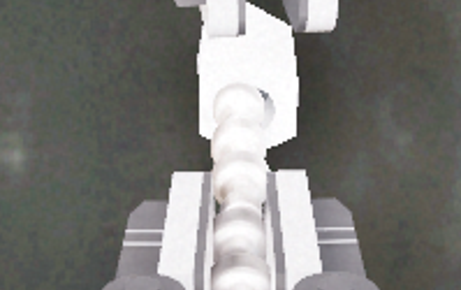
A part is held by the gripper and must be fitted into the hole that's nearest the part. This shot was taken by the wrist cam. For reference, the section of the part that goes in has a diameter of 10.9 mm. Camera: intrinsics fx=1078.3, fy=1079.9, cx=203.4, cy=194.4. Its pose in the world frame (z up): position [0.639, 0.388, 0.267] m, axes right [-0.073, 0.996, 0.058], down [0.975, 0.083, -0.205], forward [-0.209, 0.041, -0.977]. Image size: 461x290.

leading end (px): [238, 104]
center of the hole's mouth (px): [248, 110]
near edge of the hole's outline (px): [247, 85]
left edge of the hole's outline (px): [220, 111]
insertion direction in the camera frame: [0.02, -0.52, 0.86]
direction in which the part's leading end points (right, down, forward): [0.02, -0.52, 0.85]
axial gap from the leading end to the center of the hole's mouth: 2.2 mm
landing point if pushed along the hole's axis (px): [238, 99]
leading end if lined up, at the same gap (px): [248, 115]

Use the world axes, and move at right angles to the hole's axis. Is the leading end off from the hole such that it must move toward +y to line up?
yes

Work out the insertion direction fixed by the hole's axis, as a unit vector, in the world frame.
[-0.68, 0.02, -0.73]

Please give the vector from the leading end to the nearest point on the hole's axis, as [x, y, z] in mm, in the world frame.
[1.8, 2.4, -1.6]

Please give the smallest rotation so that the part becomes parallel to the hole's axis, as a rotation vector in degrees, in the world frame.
[0, 0, 0]

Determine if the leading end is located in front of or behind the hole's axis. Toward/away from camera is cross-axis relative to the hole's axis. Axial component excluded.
in front
